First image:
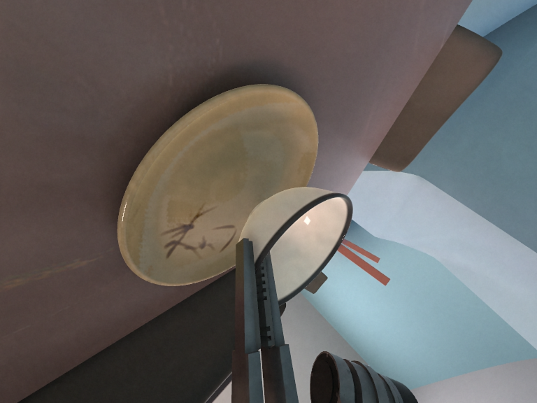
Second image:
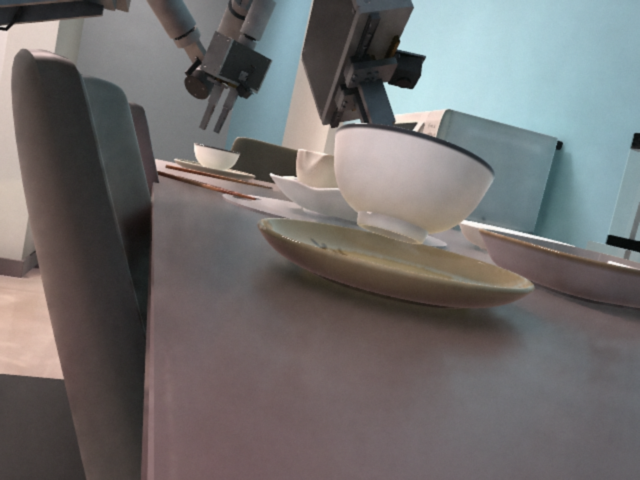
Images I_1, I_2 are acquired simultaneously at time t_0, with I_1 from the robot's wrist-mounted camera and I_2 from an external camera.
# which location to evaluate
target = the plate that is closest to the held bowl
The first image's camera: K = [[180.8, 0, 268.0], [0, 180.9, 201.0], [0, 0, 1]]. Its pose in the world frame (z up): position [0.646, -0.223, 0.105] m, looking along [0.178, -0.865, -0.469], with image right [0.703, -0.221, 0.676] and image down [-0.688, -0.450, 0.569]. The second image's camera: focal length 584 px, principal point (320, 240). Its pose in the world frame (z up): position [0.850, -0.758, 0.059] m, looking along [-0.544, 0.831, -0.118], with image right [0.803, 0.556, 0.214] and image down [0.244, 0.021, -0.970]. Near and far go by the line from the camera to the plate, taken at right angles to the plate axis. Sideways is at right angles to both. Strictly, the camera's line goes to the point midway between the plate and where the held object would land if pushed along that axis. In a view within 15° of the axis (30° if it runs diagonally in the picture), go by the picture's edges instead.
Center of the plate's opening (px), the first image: (250, 206)
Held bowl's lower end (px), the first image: (265, 217)
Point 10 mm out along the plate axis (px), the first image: (257, 212)
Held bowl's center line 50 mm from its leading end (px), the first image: (300, 249)
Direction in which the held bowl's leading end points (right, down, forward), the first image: [-0.60, -0.48, 0.64]
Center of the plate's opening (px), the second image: (393, 248)
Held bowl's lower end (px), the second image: (389, 234)
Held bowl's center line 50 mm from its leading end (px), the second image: (410, 167)
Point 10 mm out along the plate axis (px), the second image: (396, 235)
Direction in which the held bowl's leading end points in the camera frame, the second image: [-0.30, 0.95, -0.07]
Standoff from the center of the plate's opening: 11 mm
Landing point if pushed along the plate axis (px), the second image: (385, 249)
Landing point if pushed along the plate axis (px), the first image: (258, 211)
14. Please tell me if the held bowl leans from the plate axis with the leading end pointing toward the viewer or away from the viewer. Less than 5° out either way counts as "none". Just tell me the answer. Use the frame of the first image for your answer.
Away
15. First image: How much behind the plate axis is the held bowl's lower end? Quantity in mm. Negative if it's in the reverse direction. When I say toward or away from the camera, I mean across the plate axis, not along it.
19
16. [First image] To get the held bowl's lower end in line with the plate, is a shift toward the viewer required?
Yes
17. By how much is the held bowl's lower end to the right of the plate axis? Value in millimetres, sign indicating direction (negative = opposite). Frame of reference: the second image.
-5
